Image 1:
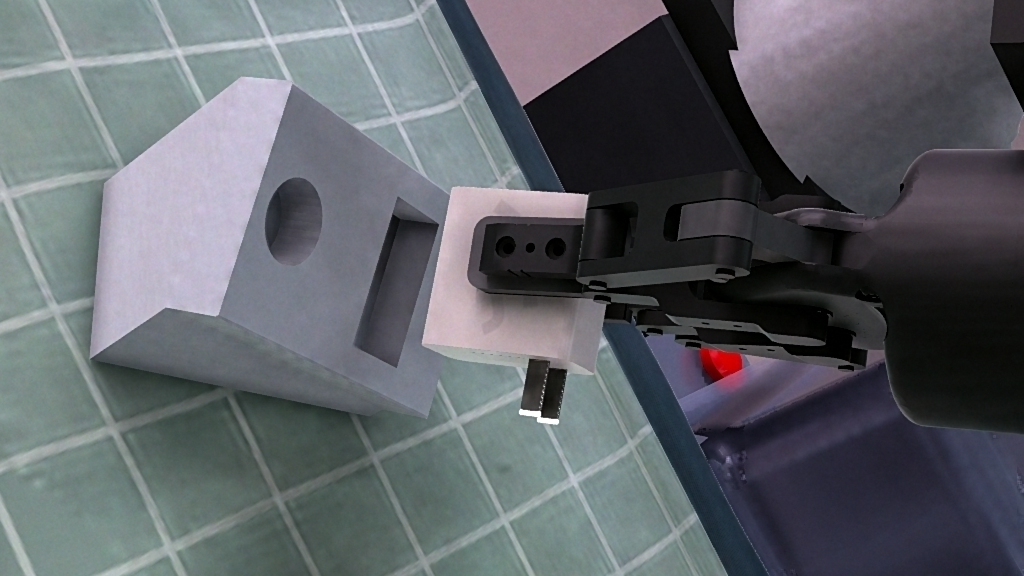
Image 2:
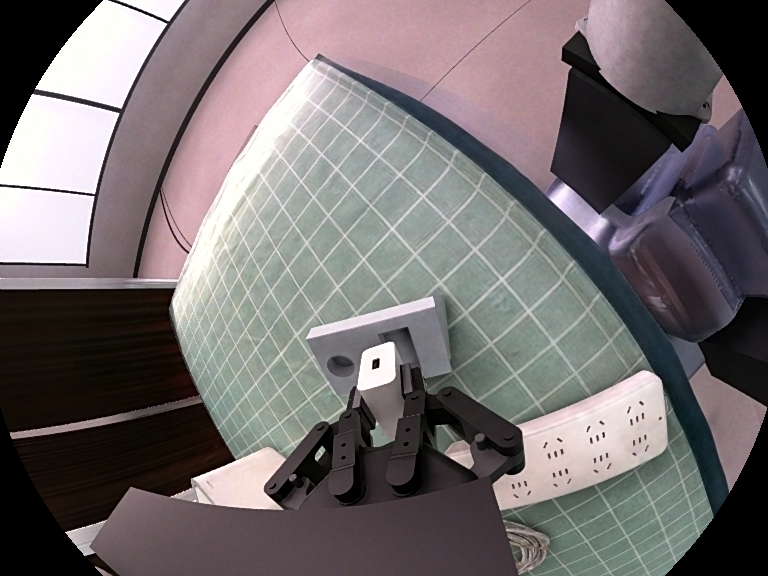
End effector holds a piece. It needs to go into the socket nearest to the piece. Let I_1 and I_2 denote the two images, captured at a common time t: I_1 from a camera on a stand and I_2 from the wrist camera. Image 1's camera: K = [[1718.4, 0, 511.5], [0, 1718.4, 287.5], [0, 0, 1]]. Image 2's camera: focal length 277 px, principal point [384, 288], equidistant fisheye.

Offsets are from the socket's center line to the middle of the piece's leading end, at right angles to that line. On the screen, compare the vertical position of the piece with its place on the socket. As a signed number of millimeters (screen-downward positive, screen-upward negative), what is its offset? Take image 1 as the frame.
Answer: -5 mm
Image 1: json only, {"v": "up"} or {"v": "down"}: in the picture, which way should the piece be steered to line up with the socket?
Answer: {"v": "down"}
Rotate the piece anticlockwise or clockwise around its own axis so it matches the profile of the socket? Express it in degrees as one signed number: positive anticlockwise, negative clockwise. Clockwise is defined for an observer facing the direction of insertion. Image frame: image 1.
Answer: -4
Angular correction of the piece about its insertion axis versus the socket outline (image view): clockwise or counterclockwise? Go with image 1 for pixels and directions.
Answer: clockwise
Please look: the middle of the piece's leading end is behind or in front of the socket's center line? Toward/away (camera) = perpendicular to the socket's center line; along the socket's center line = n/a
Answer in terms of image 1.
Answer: in front
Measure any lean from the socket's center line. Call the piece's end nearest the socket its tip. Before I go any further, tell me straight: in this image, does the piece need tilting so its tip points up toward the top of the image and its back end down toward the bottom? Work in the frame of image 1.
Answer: Yes
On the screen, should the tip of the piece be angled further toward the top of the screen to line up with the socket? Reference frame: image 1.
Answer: Yes
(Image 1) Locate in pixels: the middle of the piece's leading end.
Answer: [449, 273]
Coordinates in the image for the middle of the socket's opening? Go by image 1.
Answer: [397, 283]
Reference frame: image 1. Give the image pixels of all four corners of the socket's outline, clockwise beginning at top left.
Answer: [397, 196], [439, 224], [396, 368], [352, 345]
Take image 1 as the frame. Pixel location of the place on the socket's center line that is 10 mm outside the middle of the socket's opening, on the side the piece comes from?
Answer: [422, 287]
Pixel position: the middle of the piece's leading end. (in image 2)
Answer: [389, 370]
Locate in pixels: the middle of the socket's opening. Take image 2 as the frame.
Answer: [401, 353]
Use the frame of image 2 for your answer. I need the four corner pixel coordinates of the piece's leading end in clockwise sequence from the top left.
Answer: [364, 350], [391, 341], [412, 388], [388, 395]
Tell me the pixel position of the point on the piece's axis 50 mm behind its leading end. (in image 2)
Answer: [390, 413]
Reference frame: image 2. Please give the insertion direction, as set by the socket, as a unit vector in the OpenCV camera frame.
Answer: [0.05, -0.39, 0.92]
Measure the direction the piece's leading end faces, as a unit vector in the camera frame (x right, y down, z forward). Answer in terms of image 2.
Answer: [0.01, -0.31, 0.95]
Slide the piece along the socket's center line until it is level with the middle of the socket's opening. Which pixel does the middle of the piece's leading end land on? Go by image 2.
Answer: [390, 352]
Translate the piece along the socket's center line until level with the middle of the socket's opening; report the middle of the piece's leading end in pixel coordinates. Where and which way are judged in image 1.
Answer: [386, 264]
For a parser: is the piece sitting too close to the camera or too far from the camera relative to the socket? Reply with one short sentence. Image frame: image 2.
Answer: It is too close to the camera.
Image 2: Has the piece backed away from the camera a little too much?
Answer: No
